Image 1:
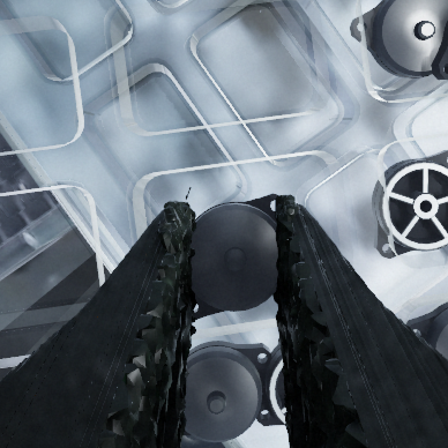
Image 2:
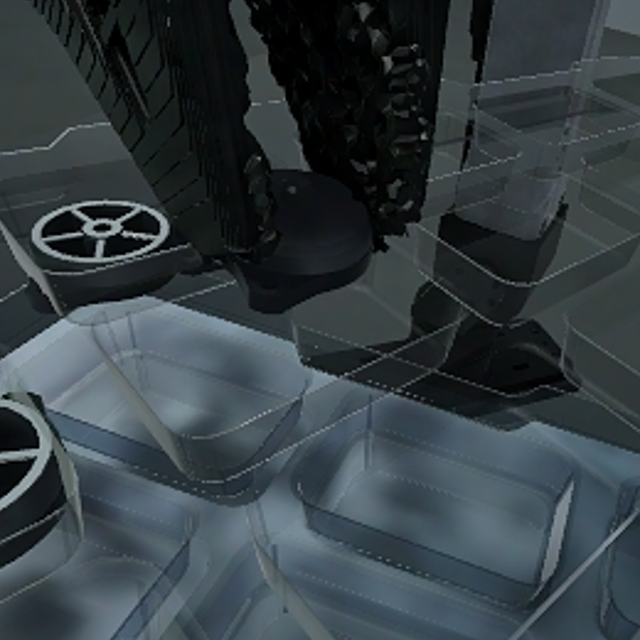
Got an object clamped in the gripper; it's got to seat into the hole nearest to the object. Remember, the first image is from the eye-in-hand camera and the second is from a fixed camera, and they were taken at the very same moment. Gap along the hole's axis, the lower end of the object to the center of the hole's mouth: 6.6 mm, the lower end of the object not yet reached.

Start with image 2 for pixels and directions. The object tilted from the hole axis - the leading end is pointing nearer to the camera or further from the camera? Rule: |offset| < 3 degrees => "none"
further
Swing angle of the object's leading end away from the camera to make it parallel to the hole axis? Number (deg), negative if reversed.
-4
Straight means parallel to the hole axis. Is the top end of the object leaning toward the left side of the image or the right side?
Right side
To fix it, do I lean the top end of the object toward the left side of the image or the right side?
Left side
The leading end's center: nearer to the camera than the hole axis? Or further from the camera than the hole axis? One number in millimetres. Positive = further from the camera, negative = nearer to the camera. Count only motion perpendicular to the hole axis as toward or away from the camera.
+4.2
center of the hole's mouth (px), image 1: (243, 228)
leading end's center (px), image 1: (234, 254)
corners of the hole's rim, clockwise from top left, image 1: (126, 174), (340, 145), (359, 280), (144, 311)
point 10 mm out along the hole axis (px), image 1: (245, 236)
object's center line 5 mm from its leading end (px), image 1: (235, 257)
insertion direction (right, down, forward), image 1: [-0.04, 0.02, 1.00]
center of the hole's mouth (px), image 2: (295, 307)
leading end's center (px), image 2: (295, 245)
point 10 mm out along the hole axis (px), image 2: (294, 239)
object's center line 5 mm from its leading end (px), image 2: (296, 211)
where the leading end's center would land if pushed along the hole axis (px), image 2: (295, 288)
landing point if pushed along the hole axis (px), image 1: (233, 247)
